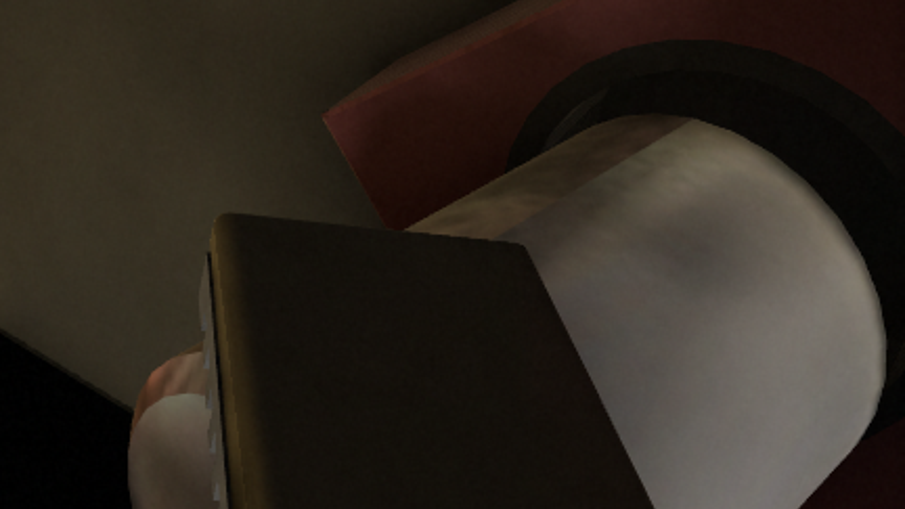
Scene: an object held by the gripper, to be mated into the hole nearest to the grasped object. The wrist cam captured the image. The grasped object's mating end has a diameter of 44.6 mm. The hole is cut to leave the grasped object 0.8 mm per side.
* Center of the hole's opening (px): [709, 263]
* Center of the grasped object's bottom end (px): [688, 305]
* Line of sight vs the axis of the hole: 36.5°
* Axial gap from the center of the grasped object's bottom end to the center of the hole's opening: 7.3 mm
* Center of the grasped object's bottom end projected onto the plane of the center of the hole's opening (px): [712, 272]

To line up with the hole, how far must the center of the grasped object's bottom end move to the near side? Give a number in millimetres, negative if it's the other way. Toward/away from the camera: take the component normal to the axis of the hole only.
+0.8
